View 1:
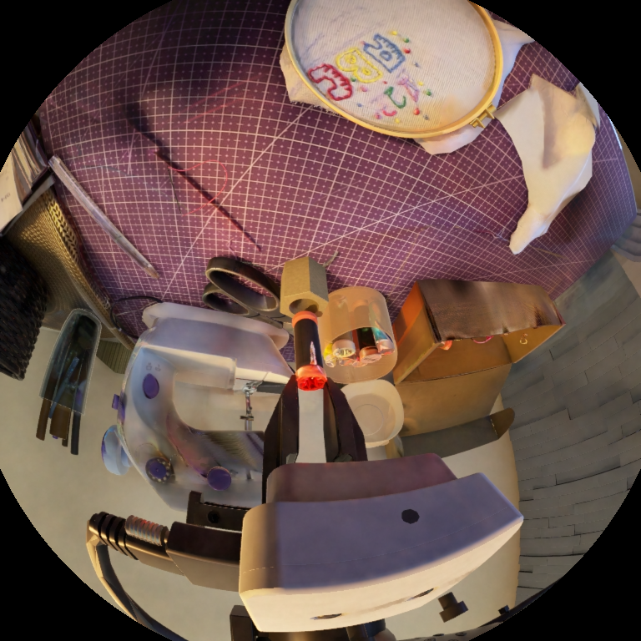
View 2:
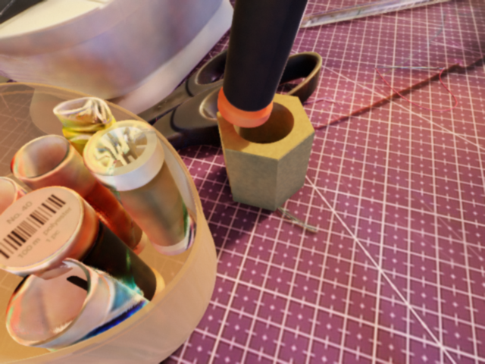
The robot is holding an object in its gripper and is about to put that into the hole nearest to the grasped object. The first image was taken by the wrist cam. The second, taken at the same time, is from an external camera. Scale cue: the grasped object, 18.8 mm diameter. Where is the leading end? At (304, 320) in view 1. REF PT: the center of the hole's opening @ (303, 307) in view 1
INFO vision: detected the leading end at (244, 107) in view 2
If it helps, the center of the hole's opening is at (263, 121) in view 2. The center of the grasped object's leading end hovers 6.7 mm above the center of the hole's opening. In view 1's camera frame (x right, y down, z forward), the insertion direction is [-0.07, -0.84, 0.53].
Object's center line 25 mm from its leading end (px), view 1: (307, 345)
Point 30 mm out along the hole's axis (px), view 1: (305, 344)
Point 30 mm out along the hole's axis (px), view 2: (263, 42)
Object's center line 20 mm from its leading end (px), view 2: (256, 57)
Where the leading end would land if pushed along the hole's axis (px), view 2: (245, 121)
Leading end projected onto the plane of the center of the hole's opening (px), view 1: (304, 312)
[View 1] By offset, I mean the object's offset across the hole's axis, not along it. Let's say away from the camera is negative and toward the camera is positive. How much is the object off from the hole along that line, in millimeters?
-6.8 mm
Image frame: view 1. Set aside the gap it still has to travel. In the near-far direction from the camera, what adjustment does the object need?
Move it nearer the camera.
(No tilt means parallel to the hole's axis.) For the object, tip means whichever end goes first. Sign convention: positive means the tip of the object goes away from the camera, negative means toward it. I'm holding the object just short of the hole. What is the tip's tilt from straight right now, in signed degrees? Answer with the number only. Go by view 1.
14
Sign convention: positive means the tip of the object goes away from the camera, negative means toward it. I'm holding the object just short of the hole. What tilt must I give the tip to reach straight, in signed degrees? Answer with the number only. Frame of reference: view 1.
-14
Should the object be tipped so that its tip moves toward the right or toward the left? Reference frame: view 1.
Its tip should move toward the right.
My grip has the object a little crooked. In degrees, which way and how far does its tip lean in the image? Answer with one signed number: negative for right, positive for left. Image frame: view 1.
2°
